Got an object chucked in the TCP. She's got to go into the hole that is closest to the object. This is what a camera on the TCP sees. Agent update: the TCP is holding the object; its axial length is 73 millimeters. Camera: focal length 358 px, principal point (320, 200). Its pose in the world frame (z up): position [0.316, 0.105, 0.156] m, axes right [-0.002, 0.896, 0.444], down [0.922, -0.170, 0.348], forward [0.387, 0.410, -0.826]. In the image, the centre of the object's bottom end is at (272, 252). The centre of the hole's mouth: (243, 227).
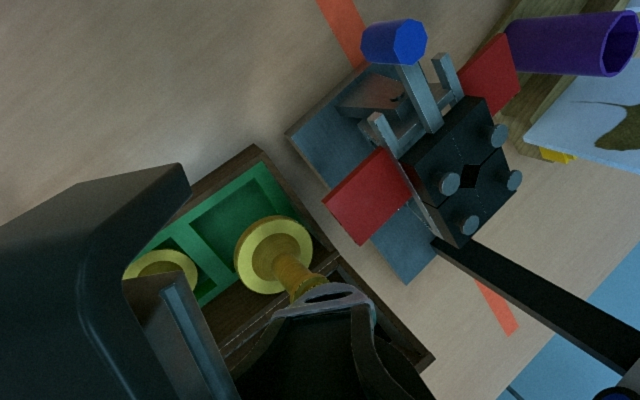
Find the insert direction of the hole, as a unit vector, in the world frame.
[0.00, 0.00, -1.00]
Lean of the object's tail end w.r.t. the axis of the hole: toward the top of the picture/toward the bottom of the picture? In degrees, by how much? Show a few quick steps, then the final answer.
Leading end at (272, 252)
30 mm back along its center line: (297, 279)
If it were straight, that would be at (295, 285)
The difference has a component of 4.9 px toward the top of the picture
At about 1.91 px/mm, that's 4.9 / 1.91 = 2.6 mm
Its tail end leans asin(2.6 / 30) = 5° that way, so its leading end points toward the bottom of the picture
=> up, 5°
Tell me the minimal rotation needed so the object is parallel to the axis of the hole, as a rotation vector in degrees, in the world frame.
[2, 5, 0]
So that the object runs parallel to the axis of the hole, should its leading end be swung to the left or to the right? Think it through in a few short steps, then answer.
Leading end at (272, 252)
30 mm back along its center line: (297, 279)
If it were straight, that would be at (295, 285)
The difference has a component of 1.9 px to the right
At about 2.21 px/mm, that's 1.9 / 2.21 = 0.9 mm
Its tail end leans asin(0.9 / 30) = 2° that way, so its leading end points to the left
=> right
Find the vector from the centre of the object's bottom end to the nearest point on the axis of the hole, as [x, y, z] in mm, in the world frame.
[-0.4, -5.9, 0.0]
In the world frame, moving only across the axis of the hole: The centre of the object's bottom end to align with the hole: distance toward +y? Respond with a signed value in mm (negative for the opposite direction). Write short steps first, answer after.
Move to the right ≈ -5.9 mm, along [0.00, 1.00, 0.00]
Move toward the bottom of the picture ≈ -0.4 mm, along [1.00, 0.00, 0.00]
y: -5.9 × 1.0 + -0.4 × 0.0 = -5.9 mm
=> -5.9
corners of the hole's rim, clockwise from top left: (187, 223), (254, 176), (291, 230), (233, 274)
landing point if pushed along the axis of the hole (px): (253, 225)
